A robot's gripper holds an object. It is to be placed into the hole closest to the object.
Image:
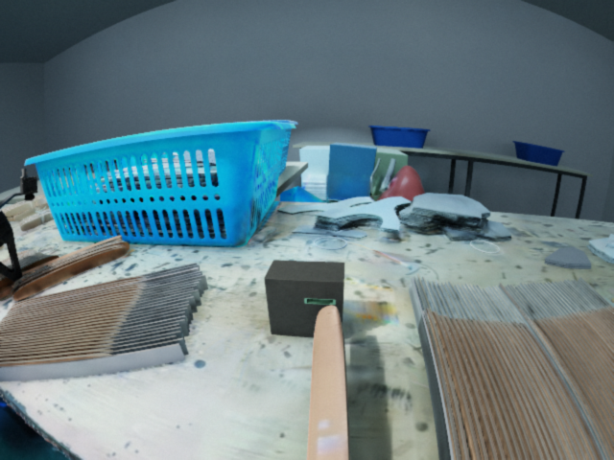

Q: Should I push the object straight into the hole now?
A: Not yet. Swing the object's tail end 5.4° left and 3.7° toward the camera, pivoting on its leading end. Twist it 21.7° clockwise, as seen from its tail end. Shift the object 6.8 mm left and 1.3 mm away from the camera. Then push it straight in.
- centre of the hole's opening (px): (320, 301)
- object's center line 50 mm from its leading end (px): (328, 358)
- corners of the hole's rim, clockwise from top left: (306, 298), (333, 299), (333, 304), (307, 303)
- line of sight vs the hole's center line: 35.4°
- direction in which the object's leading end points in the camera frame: [0.05, -0.42, 0.91]
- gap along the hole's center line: 8.1 mm
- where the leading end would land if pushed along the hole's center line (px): (328, 301)
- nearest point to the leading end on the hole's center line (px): (319, 307)
